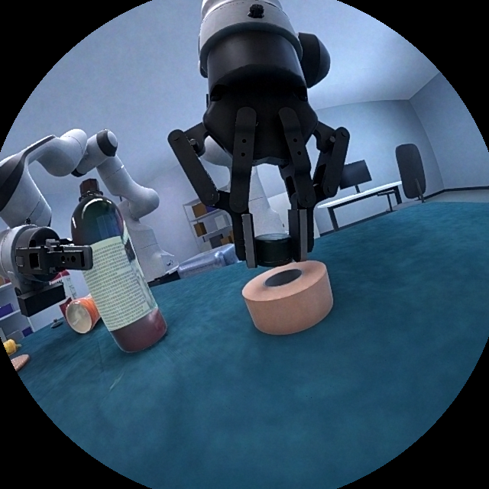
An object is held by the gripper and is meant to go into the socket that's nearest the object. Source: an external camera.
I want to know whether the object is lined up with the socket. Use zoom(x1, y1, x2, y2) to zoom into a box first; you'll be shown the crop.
zoom(230, 210, 330, 310)
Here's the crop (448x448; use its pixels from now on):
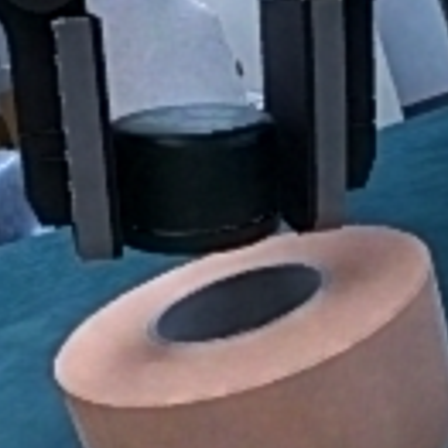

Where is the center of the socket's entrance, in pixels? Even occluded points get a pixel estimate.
(238, 300)

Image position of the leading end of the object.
(195, 225)

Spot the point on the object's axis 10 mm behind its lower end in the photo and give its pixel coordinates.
(192, 169)

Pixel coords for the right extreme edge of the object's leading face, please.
(280, 218)

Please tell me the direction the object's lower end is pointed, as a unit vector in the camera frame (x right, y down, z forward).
[0.10, 0.97, 0.23]

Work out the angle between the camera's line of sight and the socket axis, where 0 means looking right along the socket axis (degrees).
71

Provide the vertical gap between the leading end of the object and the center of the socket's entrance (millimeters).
16

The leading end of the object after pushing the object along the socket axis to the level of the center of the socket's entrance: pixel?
(223, 308)

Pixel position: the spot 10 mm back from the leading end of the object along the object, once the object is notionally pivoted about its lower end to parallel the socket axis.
(177, 171)

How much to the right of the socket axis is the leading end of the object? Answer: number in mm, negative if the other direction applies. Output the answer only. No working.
-3

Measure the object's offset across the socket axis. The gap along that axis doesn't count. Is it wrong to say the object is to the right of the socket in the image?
Yes

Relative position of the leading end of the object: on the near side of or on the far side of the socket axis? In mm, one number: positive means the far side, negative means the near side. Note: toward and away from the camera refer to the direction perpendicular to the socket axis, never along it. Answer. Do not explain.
-1

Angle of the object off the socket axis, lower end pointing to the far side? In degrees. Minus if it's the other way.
+6

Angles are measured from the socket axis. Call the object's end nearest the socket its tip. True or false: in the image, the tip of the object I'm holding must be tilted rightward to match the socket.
True

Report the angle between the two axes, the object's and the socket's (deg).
16
